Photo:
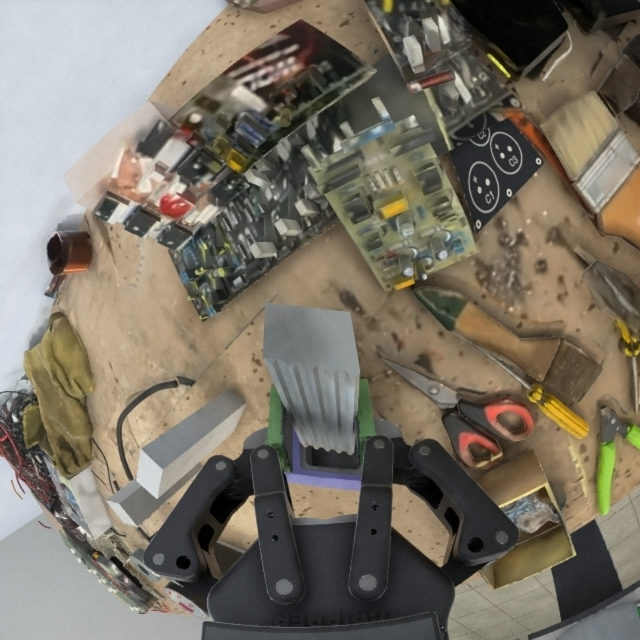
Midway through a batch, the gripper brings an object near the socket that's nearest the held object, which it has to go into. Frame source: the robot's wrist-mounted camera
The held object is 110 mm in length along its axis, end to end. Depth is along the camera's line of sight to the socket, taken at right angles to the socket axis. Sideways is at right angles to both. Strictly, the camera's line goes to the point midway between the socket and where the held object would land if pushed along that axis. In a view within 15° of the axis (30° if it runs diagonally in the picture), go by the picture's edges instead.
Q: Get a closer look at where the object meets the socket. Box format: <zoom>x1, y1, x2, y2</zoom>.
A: <zoom>120, 230, 420, 530</zoom>
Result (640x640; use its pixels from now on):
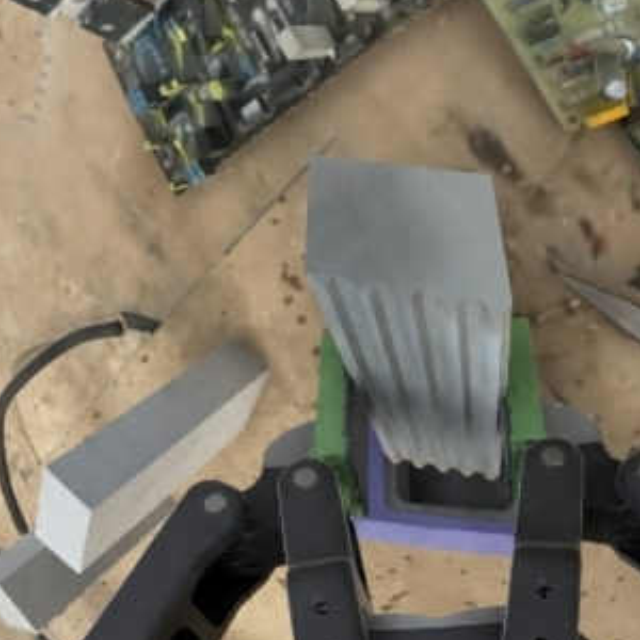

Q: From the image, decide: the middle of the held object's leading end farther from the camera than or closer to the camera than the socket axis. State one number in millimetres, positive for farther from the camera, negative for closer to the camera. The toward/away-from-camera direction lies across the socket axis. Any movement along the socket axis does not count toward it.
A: 9.4

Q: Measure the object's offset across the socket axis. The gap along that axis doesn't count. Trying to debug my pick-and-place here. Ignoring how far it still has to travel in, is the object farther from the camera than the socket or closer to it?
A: Farther

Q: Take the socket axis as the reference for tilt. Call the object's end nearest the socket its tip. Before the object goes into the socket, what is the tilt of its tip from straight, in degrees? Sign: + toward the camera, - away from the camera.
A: -15°

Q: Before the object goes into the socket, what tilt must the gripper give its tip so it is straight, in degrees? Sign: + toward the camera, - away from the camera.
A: +15°

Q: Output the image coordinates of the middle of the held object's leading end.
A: (438, 428)

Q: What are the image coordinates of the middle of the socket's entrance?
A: (448, 465)

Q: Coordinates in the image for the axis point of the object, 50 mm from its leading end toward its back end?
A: (426, 365)

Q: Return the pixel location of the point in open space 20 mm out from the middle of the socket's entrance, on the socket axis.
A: (431, 436)

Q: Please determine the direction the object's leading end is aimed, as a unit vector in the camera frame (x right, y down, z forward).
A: [0.08, 0.62, 0.78]

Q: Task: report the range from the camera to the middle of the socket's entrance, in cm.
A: 21.9 cm

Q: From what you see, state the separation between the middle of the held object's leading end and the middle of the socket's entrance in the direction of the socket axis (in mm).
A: 7.3 mm

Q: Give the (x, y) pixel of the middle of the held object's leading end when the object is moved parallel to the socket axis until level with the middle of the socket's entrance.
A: (444, 439)
